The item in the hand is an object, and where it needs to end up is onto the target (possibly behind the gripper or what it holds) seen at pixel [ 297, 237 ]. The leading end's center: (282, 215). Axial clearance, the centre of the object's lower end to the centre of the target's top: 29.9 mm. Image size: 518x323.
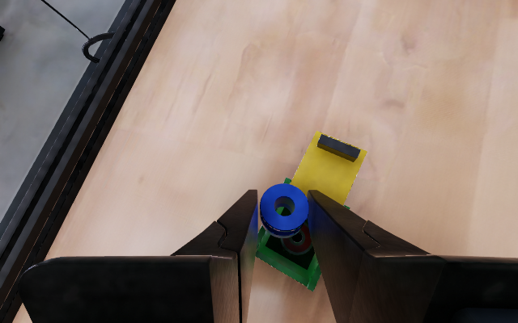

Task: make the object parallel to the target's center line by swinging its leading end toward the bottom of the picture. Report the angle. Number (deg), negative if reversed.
-13
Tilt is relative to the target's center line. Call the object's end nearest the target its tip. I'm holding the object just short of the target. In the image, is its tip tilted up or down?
Down
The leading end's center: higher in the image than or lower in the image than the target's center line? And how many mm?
higher, 10.2 mm
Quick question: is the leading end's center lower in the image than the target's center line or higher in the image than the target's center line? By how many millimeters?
higher, 10.2 mm
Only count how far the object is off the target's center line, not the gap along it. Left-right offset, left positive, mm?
6.1 mm
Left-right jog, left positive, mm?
-6.1 mm
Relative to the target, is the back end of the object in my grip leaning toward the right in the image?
Yes
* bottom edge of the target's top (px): (297, 255)
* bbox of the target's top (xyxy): [279, 219, 314, 255]
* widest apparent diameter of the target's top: 36 px
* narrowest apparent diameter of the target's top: 34 px
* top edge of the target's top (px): (296, 219)
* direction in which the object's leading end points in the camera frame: [0.02, 0.49, 0.87]
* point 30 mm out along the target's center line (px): (296, 239)
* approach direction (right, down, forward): [0.16, 0.27, 0.95]
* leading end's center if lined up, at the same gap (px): (296, 239)
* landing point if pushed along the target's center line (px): (285, 218)
